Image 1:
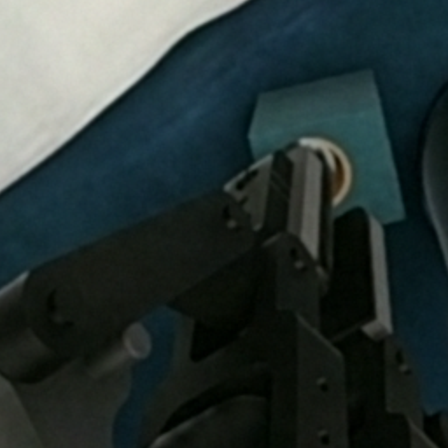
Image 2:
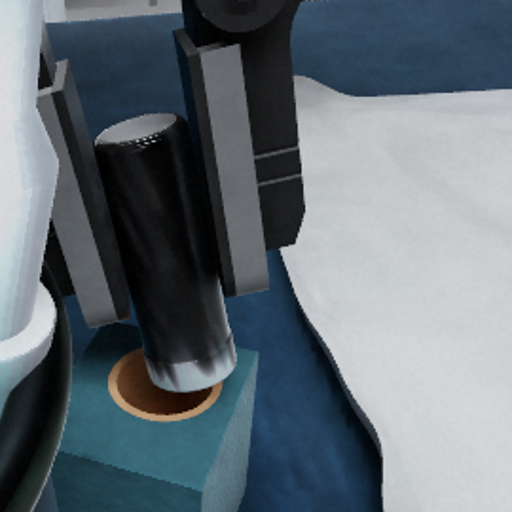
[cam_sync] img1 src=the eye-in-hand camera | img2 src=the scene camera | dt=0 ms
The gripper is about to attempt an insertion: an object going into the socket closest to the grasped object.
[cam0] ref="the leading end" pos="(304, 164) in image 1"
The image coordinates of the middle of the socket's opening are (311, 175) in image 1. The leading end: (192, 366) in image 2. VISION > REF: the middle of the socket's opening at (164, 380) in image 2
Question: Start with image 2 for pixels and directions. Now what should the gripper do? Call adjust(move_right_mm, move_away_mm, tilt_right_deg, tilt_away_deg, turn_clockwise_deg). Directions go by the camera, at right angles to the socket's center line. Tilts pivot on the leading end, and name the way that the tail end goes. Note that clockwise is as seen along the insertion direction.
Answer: adjust(-5.1, 1.3, 11, -8, 0)
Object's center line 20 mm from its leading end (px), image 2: (170, 269)
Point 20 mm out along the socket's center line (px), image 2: (163, 294)
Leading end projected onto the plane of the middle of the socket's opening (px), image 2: (192, 385)
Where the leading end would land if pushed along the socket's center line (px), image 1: (305, 158)
